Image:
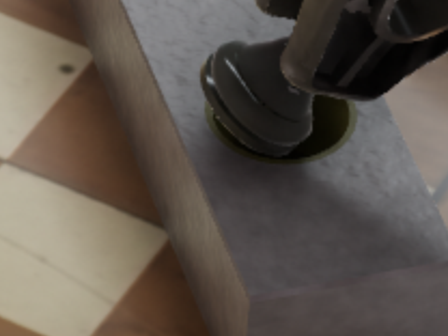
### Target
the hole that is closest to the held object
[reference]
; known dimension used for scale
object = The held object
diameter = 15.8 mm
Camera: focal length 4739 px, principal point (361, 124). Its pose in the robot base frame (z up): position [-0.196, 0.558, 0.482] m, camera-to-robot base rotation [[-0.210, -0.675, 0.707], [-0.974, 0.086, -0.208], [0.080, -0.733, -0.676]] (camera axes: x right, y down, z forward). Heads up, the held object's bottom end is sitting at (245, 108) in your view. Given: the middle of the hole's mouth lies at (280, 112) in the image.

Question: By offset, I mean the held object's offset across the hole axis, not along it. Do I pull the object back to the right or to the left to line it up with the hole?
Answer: right
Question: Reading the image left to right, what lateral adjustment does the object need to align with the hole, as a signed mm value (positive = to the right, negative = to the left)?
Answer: +4.5 mm
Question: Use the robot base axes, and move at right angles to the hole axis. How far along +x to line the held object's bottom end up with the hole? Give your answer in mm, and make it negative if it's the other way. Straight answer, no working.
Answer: 3.9
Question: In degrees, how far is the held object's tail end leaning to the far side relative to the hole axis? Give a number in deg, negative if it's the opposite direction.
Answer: 8
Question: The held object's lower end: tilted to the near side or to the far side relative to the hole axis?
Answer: near side
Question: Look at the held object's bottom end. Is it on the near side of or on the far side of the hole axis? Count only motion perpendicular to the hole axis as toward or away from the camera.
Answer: near side
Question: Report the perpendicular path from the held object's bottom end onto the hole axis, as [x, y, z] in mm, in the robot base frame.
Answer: [3.9, -5.7, 0.0]
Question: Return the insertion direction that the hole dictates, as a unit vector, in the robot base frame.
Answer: [0.00, 0.00, -1.00]
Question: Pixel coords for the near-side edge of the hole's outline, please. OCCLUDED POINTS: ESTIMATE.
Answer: (276, 159)
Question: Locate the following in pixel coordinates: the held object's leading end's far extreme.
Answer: (244, 70)
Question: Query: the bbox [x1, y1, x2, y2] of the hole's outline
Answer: [212, 65, 349, 159]
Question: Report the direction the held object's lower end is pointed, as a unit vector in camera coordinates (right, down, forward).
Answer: [-0.66, 0.60, 0.45]
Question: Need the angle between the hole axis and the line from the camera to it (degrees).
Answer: 48°
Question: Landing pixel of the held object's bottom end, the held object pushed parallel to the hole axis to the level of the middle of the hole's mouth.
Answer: (242, 136)
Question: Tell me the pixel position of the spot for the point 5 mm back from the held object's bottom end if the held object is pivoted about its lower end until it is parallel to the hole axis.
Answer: (247, 78)
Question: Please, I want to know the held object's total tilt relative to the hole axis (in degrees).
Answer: 37°
